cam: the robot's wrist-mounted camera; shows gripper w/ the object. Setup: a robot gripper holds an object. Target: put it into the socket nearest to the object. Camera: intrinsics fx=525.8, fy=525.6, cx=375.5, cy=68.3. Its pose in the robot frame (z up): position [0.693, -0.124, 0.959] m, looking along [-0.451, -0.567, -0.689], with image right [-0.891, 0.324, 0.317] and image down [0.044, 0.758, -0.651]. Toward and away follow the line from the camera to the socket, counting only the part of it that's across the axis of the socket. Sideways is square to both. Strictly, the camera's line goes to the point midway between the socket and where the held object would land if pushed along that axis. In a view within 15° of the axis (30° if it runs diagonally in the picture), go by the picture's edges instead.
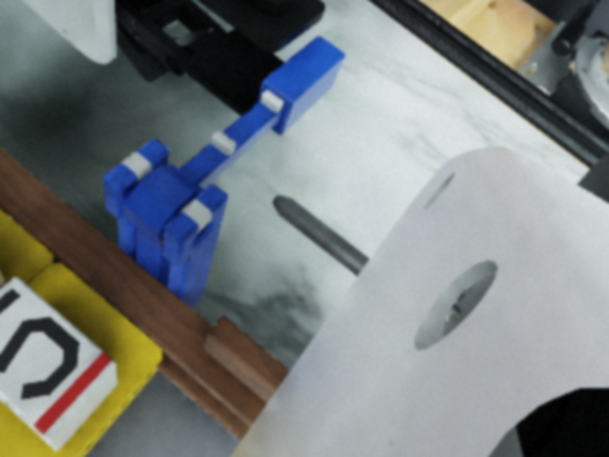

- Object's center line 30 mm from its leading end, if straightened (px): (355, 261)
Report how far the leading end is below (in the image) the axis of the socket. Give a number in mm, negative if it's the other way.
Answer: -20.0
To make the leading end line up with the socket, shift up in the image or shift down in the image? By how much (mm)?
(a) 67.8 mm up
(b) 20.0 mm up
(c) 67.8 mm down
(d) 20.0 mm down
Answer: d
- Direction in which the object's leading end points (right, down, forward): [-0.81, -0.57, 0.16]
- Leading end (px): (274, 198)
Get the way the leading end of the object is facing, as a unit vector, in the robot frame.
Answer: [0.62, -0.78, 0.00]
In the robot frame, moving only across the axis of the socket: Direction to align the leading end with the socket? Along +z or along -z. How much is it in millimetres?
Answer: -z, 11.2 mm
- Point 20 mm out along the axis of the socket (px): (255, 277)
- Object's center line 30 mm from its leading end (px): (355, 261)
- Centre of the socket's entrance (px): (202, 233)
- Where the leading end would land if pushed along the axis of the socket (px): (247, 176)
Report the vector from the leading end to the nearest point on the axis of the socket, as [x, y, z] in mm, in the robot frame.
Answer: [13.3, 10.5, -11.2]
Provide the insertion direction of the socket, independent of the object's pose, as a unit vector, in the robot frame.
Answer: [0.62, -0.78, 0.00]
